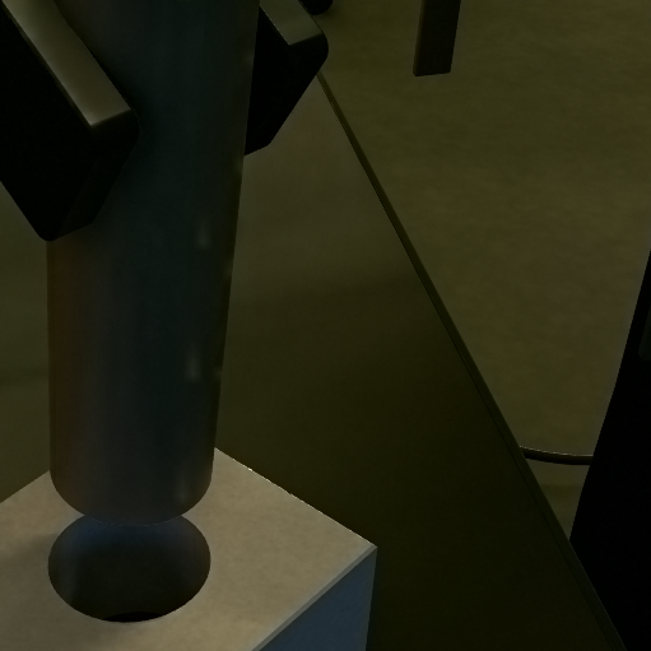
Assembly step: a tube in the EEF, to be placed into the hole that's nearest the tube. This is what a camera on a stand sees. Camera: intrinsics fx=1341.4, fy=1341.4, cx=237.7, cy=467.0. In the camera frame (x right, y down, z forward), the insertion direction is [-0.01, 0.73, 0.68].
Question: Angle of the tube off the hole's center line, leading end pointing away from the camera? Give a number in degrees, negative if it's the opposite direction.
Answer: 1.4
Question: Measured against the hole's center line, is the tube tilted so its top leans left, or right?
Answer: Right
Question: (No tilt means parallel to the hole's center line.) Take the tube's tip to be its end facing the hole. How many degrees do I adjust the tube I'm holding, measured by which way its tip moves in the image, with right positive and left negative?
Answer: 4.2°
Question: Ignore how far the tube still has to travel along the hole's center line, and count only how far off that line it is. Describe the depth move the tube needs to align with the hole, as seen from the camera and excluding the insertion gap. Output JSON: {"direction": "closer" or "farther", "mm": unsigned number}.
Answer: {"direction": "closer", "mm": 1.5}
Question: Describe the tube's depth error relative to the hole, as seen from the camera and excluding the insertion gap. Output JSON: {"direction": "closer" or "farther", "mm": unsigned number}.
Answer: {"direction": "farther", "mm": 1.5}
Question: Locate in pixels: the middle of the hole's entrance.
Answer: (129, 560)
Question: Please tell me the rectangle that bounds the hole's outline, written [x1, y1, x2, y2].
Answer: [47, 504, 210, 622]
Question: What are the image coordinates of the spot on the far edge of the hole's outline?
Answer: (126, 503)
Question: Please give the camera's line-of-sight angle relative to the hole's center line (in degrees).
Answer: 43.5°
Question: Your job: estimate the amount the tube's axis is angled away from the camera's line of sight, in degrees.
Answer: 46.1°
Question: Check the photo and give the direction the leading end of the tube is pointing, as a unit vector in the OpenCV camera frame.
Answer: [-0.09, 0.72, 0.69]
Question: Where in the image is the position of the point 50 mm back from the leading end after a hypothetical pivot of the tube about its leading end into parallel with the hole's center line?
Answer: (114, 176)
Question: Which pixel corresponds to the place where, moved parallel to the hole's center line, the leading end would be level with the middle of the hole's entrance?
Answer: (136, 553)
